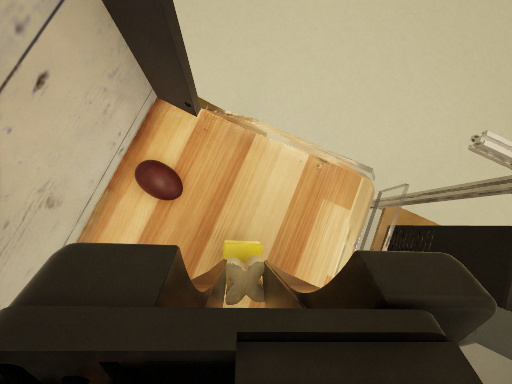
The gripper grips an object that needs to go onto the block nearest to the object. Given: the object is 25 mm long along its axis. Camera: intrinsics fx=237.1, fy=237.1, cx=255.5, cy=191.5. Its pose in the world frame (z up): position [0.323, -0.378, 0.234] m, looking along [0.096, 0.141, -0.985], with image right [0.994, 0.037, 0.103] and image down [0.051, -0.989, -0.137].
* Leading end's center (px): [243, 273]
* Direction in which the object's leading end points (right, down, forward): [-0.09, 0.12, 0.99]
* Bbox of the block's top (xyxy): [221, 242, 262, 285]

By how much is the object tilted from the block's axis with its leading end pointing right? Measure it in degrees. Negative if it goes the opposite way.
1

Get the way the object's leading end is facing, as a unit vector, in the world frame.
[0.01, 0.02, -1.00]

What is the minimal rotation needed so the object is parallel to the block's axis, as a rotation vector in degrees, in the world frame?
[-1, 1, 0]
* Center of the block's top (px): [242, 264]
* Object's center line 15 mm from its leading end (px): [244, 278]

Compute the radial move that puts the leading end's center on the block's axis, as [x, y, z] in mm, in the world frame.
[-1.2, 5.8, 0.0]
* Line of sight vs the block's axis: 9°

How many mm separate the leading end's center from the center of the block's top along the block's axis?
Hard to tell from nearly end-on: roughly 0 to 6 mm. A side view would settle it.

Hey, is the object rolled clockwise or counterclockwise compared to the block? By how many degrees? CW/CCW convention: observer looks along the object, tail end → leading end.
5° counterclockwise

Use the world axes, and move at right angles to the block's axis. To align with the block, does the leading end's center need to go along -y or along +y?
+y
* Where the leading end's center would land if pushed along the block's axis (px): [243, 272]
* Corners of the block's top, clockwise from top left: [223, 242], [262, 243], [261, 285], [221, 285]
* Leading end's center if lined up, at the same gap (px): [242, 264]

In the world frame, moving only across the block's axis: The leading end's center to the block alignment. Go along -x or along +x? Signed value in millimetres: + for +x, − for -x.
-1.2

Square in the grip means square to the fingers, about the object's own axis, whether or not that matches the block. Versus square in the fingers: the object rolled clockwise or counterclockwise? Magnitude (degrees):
5° counterclockwise

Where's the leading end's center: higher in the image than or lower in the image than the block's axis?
Lower

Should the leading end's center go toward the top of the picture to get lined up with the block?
Yes
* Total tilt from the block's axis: 1°
